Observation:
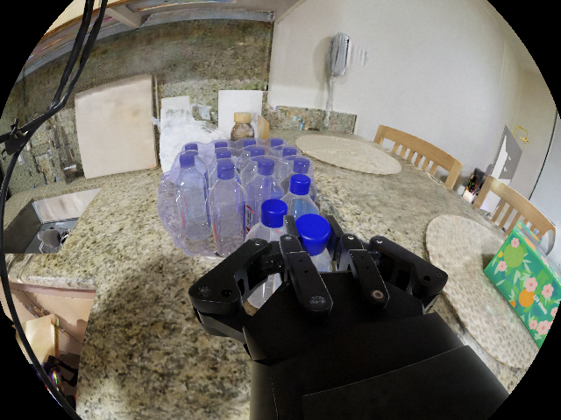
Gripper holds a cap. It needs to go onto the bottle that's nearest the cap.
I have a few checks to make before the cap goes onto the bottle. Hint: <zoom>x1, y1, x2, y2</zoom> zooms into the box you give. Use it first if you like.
<zoom>270, 180, 370, 280</zoom>
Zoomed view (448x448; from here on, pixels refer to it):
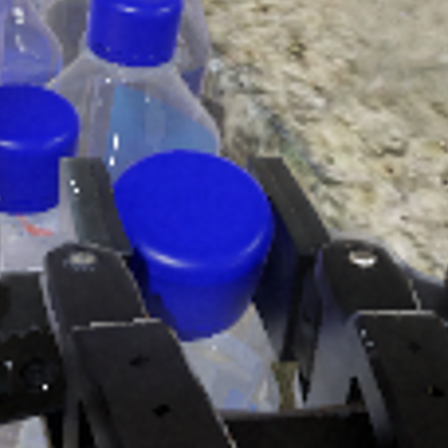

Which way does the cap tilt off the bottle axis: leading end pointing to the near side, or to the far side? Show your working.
Leading end at [176, 275]
20 mm back along its center line: [192, 204]
If it were straight, that would be at [196, 189]
The difference has a component of 13.8 px to the near side
At about 3.55 px/mm, that's 13.8 / 3.55 = 3.9 mm
Its top leans asin(3.9 / 20) = 11° that way, so its leading end points to the far side
Final answer: far side

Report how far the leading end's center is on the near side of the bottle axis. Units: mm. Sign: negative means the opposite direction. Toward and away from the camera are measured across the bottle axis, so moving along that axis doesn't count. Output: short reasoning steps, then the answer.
Leading end at [176, 275], bottle at [221, 321]
Gap along the axis ≈ 7.4 mm
Pushed straight on, it lands at [169, 303]
Its miss has a component of 4.0 px to the far side
Scale that way ≈ 3.67 px/mm
Offset = 4.0 / 3.67 = 1.1 mm
Final answer: -1.1

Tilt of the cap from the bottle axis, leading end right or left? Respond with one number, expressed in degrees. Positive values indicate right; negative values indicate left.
0

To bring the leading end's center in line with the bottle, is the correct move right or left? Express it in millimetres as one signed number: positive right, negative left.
10.4

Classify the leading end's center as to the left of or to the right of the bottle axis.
left

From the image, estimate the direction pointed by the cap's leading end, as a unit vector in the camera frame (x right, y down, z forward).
[-0.03, 0.71, 0.71]

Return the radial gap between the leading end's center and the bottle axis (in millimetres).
10.4 mm
